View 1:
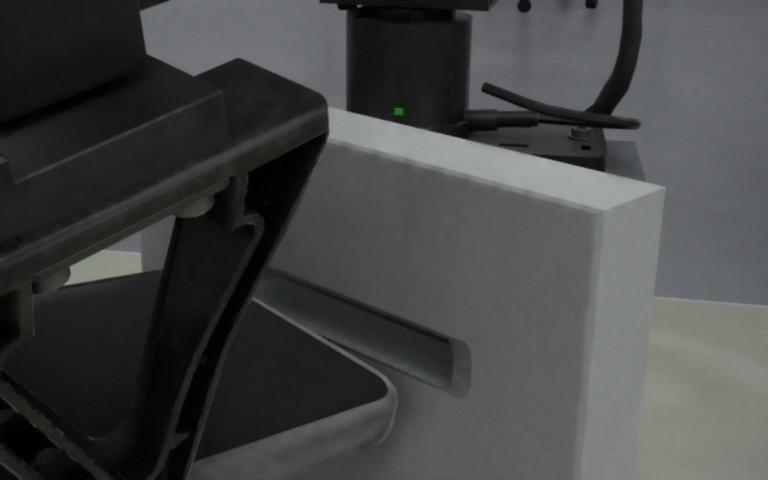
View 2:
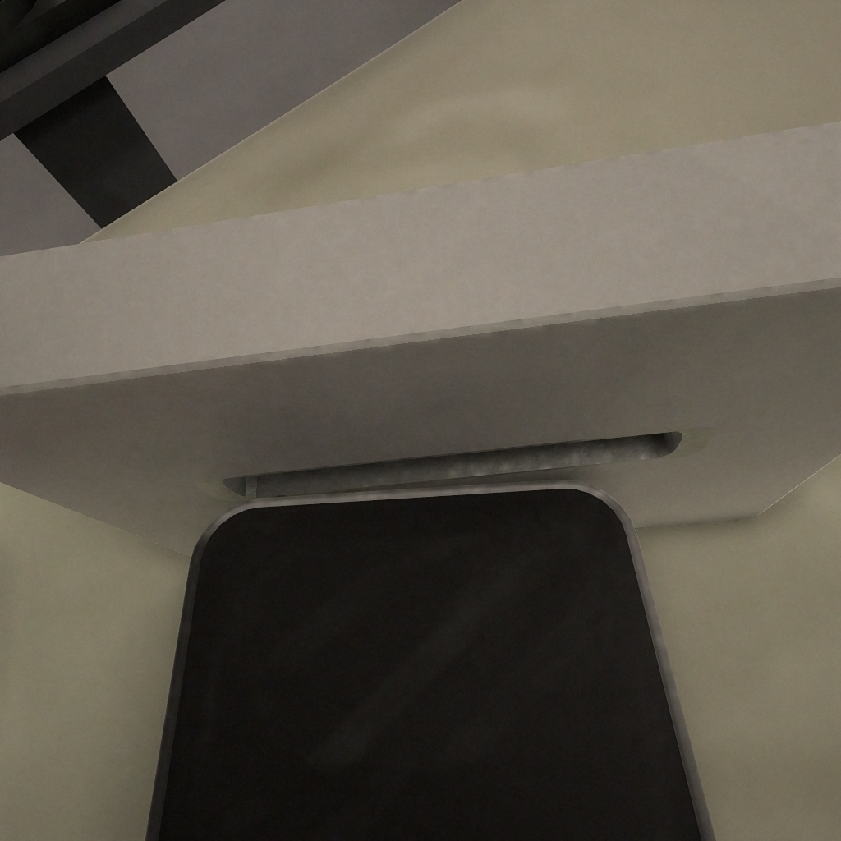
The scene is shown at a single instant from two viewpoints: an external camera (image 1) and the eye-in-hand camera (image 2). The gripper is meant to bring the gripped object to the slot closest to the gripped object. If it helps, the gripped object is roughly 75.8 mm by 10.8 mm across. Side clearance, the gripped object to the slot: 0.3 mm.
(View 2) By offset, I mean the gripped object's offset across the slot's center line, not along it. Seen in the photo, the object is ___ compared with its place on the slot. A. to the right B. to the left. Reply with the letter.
B
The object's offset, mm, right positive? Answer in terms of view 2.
-6.1 mm
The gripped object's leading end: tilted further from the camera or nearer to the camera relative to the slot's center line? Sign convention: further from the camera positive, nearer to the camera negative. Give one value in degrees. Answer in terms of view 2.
7
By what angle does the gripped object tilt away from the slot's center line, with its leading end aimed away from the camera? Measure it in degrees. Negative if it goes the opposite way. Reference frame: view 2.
7
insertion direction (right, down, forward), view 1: [0.69, -0.23, 0.69]
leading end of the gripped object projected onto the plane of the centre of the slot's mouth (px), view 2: (411, 487)
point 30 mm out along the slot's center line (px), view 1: (218, 353)
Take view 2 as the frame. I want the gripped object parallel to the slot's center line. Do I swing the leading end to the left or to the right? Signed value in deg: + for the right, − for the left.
0
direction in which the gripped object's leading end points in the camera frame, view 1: [0.67, -0.12, 0.74]
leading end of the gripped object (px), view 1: (296, 340)
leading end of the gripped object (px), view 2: (411, 495)
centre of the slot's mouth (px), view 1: (323, 313)
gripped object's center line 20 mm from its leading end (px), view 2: (416, 606)
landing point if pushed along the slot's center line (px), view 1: (302, 338)
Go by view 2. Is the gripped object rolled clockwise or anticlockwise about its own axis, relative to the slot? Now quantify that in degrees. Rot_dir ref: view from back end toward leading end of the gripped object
7° clockwise
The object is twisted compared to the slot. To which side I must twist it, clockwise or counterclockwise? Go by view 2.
Counterclockwise
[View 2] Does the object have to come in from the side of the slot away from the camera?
Yes
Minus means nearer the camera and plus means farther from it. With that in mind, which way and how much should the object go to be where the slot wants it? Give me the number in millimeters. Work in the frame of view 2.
-9.5 mm
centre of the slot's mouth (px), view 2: (444, 468)
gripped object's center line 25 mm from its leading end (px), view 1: (212, 362)
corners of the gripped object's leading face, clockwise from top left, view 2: (229, 495), (590, 472), (579, 496), (246, 517)
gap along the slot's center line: 1.6 mm
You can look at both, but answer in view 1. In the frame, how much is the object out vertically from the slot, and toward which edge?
3.6 mm, toward the bottom edge
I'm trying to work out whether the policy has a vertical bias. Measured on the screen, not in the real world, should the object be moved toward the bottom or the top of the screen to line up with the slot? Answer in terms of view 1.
Top
